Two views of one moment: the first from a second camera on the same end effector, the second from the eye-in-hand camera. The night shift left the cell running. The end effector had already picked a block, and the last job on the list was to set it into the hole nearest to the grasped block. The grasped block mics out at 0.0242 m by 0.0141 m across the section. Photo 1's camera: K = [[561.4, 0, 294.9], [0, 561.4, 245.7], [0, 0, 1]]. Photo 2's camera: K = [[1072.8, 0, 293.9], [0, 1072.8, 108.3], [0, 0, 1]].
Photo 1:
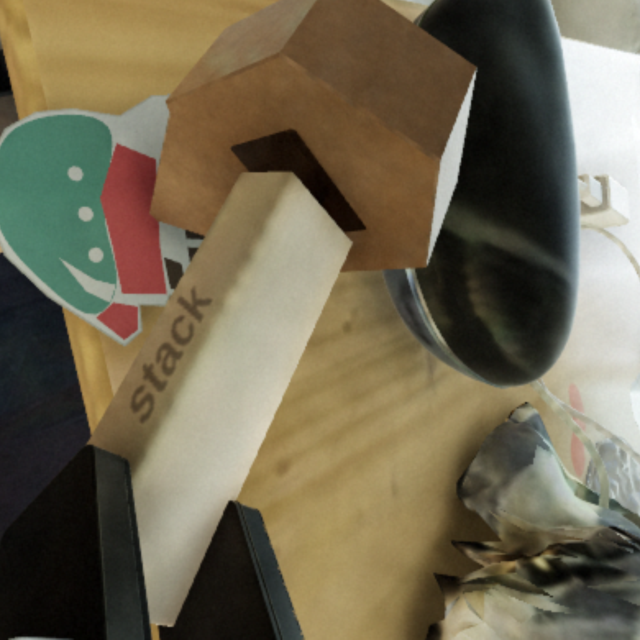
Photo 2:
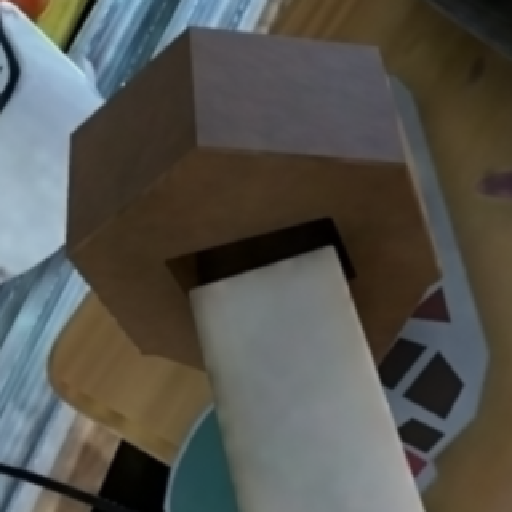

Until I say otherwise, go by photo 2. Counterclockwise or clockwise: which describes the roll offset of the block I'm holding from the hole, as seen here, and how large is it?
Clockwise, 6°.
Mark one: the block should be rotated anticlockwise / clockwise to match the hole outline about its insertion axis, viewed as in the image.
anticlockwise
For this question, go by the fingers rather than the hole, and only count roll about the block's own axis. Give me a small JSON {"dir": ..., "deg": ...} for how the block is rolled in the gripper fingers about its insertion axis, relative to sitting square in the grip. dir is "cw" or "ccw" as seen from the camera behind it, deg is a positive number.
{"dir": "cw", "deg": 9}
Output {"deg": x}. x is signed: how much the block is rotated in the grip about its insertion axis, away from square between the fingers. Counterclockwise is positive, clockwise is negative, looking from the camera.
{"deg": -9}
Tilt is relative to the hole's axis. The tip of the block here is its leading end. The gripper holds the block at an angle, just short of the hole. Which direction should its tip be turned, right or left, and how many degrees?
Right, 8 degrees
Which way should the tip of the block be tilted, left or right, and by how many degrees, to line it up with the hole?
Right, 8 degrees
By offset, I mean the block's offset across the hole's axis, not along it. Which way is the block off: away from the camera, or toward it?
toward
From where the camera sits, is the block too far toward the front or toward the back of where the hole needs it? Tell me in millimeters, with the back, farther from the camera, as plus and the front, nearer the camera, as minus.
-2.1 mm
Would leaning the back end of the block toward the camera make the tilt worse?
No
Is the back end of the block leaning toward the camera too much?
No
